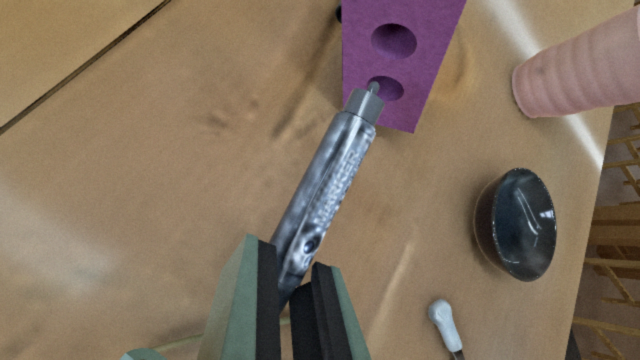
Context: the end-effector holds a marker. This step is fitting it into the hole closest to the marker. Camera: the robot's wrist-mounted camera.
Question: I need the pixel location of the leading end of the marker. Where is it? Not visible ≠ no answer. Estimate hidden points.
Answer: (376, 82)
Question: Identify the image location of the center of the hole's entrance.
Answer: (393, 42)
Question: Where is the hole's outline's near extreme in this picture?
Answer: (399, 24)
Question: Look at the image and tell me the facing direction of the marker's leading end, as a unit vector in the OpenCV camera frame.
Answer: [0.45, -0.89, 0.03]
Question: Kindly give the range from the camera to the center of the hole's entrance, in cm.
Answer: 16.3 cm
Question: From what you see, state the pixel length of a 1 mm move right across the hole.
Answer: 2.2
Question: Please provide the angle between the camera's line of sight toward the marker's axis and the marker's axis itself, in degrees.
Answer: 69
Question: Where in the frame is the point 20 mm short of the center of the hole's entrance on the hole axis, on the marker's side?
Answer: (381, 77)
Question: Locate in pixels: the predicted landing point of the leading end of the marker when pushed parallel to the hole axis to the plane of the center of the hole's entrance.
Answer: (393, 31)
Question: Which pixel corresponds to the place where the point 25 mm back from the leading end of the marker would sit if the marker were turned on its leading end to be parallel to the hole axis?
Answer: (359, 133)
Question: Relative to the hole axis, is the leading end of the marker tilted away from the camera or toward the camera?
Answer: toward
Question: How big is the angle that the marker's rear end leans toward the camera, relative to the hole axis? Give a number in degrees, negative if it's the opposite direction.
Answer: -16
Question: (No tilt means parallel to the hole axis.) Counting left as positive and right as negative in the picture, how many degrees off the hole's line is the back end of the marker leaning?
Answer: 8°
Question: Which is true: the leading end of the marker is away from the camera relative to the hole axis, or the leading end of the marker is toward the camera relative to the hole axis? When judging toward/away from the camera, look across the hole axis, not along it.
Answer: toward
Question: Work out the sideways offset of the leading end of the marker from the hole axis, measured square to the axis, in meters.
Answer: 0.0061
